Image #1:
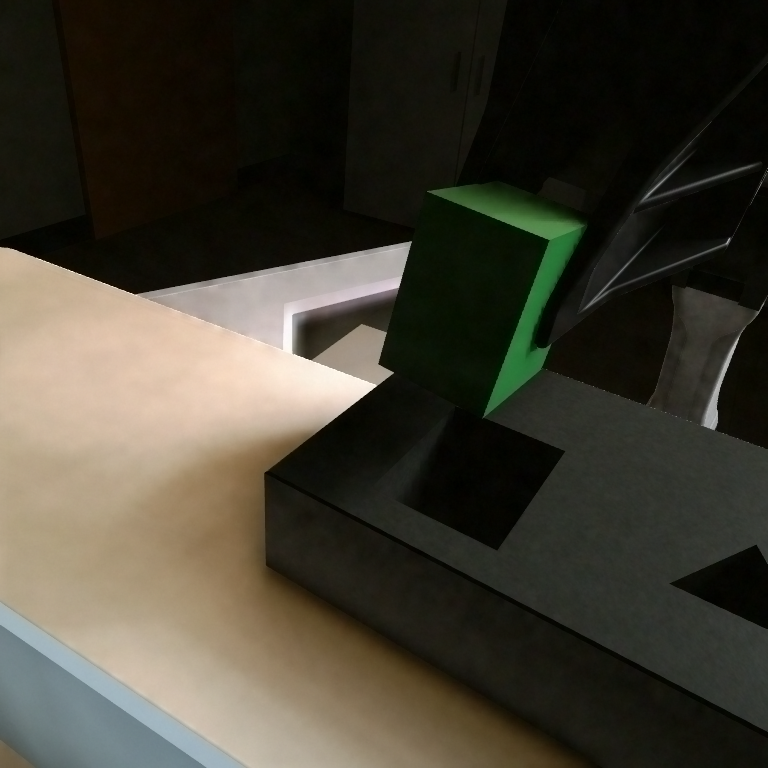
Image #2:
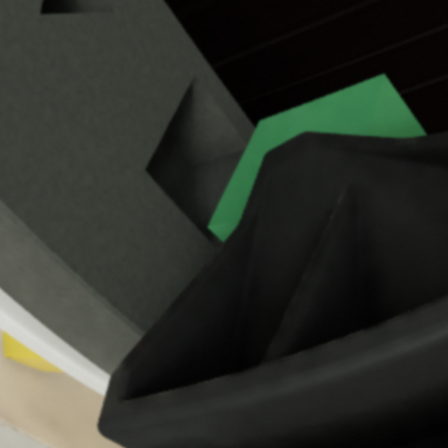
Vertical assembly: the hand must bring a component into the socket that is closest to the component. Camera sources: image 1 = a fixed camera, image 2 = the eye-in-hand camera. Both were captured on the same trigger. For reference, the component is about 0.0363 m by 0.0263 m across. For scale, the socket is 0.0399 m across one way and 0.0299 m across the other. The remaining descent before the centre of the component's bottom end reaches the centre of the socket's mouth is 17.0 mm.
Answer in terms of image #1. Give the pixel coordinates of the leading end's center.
(464, 367)

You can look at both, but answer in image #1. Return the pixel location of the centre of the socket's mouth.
(473, 468)

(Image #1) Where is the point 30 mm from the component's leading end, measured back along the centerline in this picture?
(506, 246)

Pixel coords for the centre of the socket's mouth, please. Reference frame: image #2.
(203, 157)

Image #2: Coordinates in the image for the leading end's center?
(267, 203)

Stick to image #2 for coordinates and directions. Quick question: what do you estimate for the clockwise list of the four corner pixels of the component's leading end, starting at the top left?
(259, 120), (315, 184), (276, 291), (207, 227)

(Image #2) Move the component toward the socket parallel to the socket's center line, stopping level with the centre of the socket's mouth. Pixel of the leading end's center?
(214, 216)

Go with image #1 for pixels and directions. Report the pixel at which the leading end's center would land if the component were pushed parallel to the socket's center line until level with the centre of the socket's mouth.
(454, 425)

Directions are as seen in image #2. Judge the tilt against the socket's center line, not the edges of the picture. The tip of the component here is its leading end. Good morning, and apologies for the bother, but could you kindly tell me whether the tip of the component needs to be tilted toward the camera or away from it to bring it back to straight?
Toward

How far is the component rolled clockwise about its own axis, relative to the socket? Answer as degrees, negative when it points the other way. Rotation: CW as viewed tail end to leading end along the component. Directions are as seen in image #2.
+1

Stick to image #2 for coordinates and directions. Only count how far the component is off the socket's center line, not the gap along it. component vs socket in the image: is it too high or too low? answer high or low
low

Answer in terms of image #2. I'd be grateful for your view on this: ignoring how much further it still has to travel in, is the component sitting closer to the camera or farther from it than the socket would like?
closer

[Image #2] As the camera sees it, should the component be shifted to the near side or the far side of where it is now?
the far side

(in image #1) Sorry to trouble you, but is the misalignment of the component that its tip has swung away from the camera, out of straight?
No

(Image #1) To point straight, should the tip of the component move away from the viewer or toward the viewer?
away
